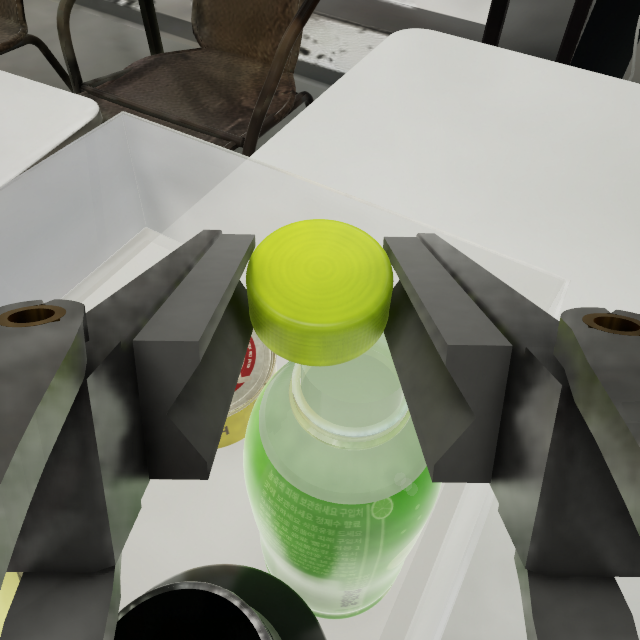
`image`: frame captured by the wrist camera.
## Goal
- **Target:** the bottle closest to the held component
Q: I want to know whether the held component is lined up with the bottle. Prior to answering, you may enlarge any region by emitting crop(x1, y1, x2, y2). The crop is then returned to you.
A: crop(140, 200, 470, 530)
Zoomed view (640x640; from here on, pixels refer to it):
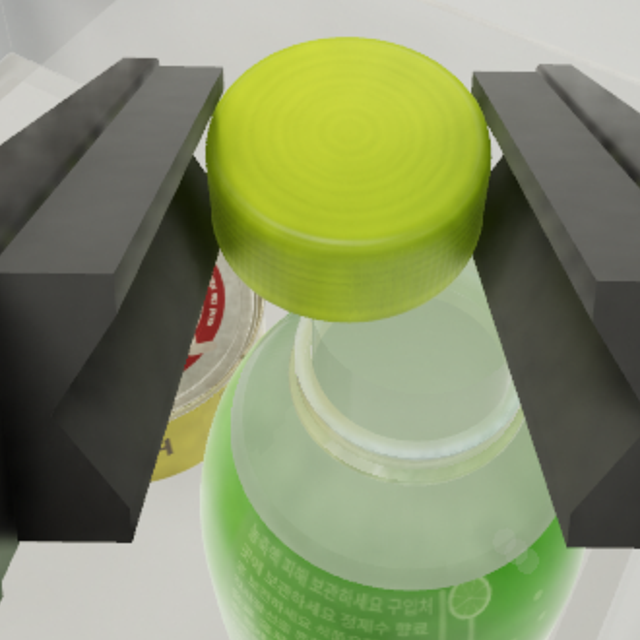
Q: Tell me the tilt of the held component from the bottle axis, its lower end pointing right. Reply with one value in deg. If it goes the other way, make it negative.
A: -0.1
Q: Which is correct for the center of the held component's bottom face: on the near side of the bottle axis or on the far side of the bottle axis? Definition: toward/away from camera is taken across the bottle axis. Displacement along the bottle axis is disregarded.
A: Far side
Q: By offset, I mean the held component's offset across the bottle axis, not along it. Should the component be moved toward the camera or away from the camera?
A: toward the camera
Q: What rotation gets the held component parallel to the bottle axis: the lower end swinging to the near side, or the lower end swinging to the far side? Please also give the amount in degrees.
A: 3.2° to the near side
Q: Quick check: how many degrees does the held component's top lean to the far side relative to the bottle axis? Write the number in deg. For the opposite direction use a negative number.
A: -3.2
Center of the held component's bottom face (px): [347, 206]
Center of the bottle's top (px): [418, 299]
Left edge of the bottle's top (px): [310, 290]
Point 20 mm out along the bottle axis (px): [432, 189]
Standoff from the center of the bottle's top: 10.9 mm
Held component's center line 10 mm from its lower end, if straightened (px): [348, 146]
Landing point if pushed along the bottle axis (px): [345, 263]
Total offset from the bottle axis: 10.1 mm
